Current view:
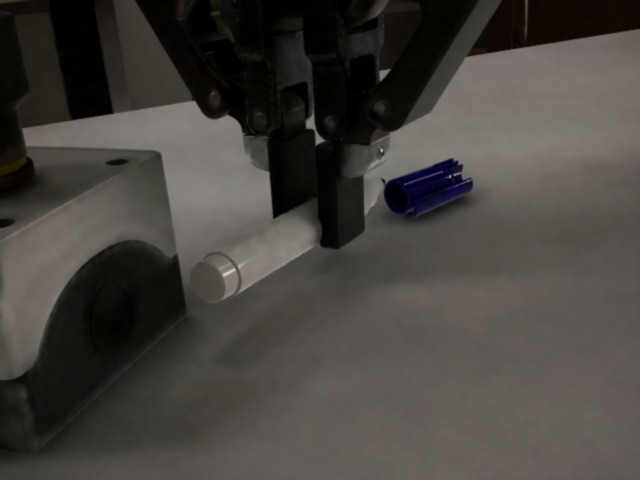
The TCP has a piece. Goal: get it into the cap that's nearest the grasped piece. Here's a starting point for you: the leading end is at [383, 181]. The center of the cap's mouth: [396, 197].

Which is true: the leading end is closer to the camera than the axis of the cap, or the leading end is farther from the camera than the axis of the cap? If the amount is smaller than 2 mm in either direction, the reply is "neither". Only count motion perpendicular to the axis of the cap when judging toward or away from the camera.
closer

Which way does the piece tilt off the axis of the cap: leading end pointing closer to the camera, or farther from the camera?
farther

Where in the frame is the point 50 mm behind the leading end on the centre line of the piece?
[326, 214]

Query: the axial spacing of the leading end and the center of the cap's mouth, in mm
6.1 mm

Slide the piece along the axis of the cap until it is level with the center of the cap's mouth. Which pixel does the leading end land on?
[394, 177]

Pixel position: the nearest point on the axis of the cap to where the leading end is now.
[385, 201]

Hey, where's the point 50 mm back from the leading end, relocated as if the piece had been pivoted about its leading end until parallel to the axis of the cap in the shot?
[289, 214]

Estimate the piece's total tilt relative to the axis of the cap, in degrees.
21°
